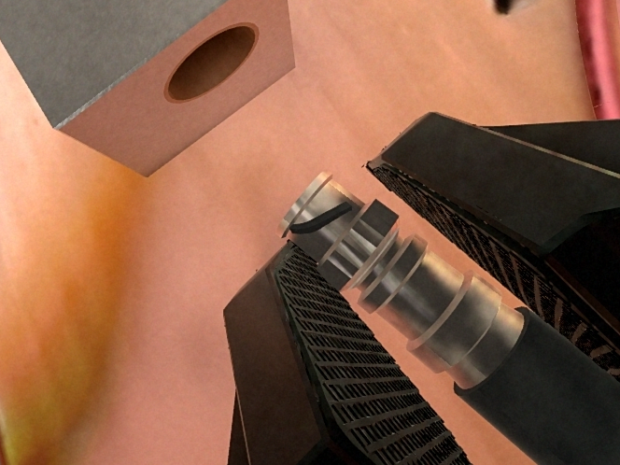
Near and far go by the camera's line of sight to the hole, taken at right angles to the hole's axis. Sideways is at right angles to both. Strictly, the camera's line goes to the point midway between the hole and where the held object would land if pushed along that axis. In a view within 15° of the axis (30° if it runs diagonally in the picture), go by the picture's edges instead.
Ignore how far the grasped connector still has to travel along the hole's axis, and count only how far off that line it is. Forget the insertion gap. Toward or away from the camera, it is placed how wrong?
Too much toward the camera

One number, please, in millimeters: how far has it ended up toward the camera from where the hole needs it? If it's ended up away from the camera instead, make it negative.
+5.3 mm

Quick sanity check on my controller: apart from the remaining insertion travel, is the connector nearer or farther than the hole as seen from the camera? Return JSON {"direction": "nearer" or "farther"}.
{"direction": "nearer"}

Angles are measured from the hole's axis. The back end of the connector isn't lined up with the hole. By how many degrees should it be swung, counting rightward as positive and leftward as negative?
-14°

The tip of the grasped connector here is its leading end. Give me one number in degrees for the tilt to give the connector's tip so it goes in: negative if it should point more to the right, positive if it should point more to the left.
-14°

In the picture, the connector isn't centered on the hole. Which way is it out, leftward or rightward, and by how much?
Leftward, 2.6 mm
